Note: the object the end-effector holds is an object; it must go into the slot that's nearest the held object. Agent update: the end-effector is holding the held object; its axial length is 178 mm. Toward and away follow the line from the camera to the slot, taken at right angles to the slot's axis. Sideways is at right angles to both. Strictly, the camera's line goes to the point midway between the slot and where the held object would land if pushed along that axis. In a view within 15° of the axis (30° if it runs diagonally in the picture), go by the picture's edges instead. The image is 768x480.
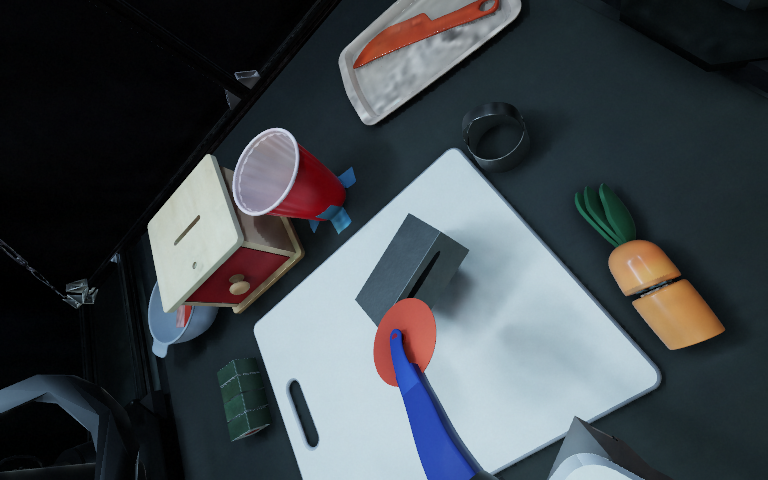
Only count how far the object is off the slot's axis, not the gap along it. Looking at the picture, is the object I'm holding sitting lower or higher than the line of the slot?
lower
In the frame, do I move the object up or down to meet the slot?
up
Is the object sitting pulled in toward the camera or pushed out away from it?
Pulled in toward the camera, 8.5 mm.
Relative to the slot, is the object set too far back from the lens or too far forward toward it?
Too far forward toward the lens, 8.5 mm.
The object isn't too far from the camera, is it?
No, it isn't.
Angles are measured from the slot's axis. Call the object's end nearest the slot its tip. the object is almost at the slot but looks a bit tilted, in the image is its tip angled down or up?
its tip is angled up.
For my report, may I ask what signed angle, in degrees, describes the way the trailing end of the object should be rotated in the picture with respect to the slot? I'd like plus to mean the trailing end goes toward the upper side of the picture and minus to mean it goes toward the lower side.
+11°
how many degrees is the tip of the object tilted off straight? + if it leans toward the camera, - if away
-2°
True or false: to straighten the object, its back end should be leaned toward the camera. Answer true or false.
false
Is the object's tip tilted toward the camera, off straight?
No.
